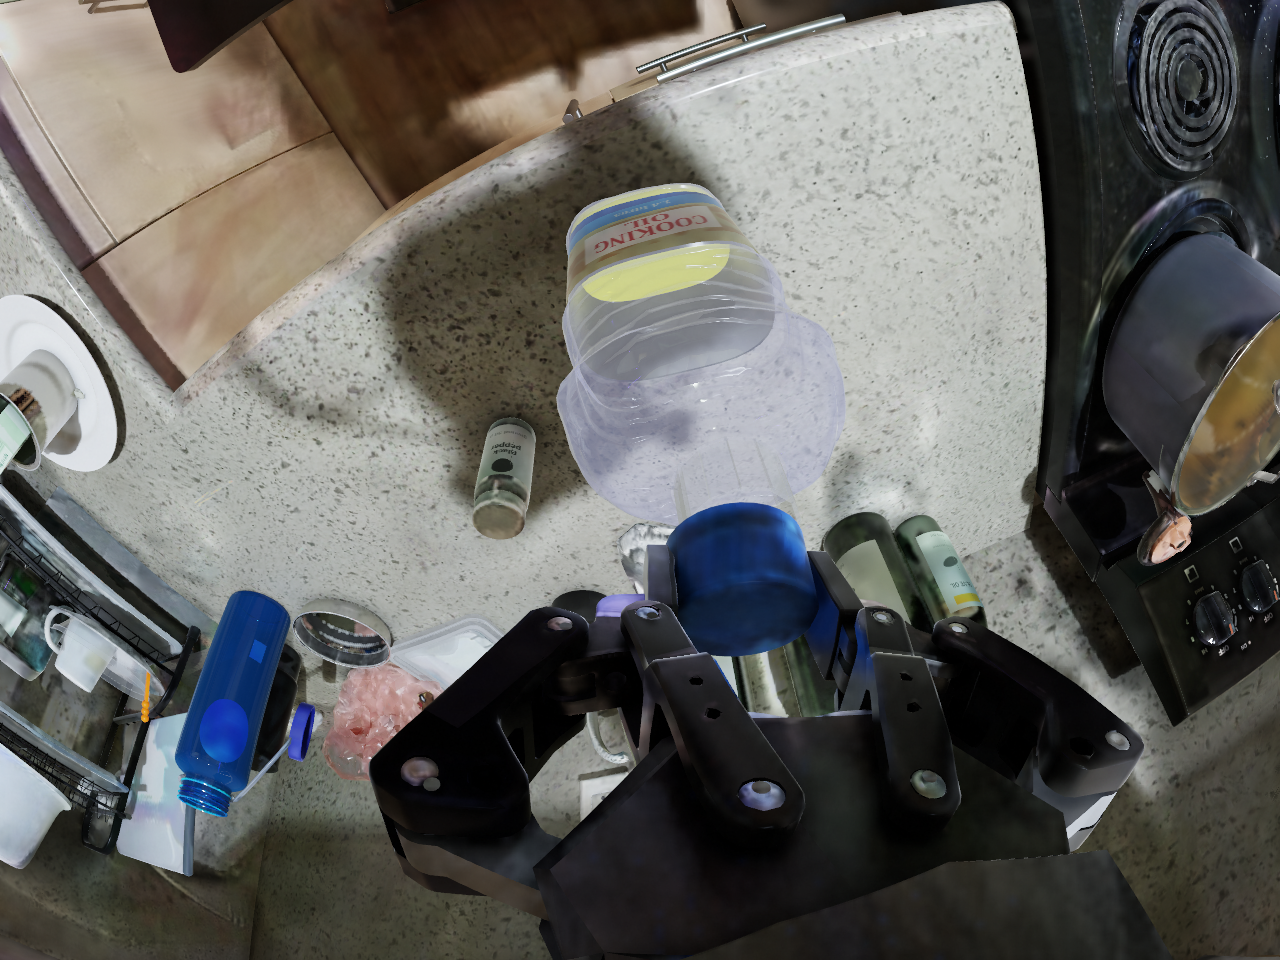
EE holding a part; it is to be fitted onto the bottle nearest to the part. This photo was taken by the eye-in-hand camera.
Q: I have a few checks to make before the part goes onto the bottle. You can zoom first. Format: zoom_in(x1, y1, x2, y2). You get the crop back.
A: zoom_in(630, 400, 890, 660)
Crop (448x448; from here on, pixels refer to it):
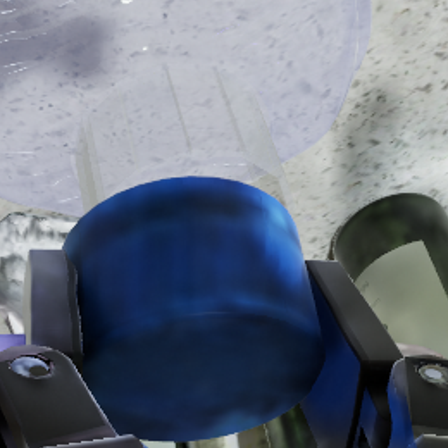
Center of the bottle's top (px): (193, 226)
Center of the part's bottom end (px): (178, 251)
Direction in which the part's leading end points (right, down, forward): [-0.01, -0.73, 0.69]
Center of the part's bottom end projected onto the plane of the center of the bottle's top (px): (176, 244)
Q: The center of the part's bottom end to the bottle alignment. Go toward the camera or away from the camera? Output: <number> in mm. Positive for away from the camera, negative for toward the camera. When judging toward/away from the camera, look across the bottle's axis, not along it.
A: -3.4
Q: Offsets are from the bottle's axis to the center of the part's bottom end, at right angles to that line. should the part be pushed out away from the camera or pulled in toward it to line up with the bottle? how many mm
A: pulled in toward the camera, 3.4 mm
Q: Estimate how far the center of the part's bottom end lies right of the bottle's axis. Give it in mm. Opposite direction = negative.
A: -3.6
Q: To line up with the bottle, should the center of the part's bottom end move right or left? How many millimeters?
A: 3.6 mm right
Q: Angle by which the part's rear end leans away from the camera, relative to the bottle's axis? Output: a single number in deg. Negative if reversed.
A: +3
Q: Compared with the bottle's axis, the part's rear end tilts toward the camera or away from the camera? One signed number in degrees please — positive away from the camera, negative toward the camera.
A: +3
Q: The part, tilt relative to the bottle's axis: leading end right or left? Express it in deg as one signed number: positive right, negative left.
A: +5
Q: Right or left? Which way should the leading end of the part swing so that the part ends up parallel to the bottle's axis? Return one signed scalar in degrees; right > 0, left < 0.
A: -5
